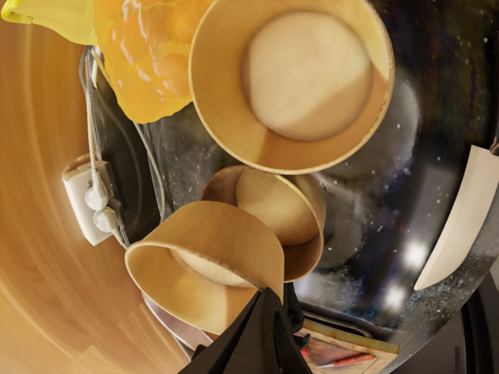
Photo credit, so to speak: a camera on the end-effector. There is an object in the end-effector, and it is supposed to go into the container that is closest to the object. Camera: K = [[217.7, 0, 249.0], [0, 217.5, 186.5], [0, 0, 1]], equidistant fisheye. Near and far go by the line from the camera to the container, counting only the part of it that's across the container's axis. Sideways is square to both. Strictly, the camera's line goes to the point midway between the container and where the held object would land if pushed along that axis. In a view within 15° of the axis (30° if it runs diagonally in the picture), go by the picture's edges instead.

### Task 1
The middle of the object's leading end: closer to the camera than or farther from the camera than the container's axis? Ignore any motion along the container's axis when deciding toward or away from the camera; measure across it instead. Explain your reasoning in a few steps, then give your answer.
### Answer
Leading end at (223, 250), container at (253, 232)
Gap along the axis ≈ 28.4 mm
Pushed straight in, it lands at (238, 235)
Its miss has a component of 12.0 px farther from the camera
Scale that way ≈ 0.65 px/mm
Offset = 12.0 / 0.65 = 18.5 mm
Answer: Farther
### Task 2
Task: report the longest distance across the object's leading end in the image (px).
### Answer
121 px
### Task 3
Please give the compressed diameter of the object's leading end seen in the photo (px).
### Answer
74 px
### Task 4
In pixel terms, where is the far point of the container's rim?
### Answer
(227, 259)
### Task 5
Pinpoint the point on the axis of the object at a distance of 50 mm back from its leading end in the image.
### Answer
(203, 291)
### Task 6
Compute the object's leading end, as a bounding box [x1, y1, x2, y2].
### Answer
[170, 200, 284, 285]
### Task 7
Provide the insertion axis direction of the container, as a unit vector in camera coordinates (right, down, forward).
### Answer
[0.49, -0.38, 0.78]
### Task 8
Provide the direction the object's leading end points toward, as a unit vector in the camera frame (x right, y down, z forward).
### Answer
[0.26, -0.51, 0.82]
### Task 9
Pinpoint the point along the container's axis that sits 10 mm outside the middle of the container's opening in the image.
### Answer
(248, 238)
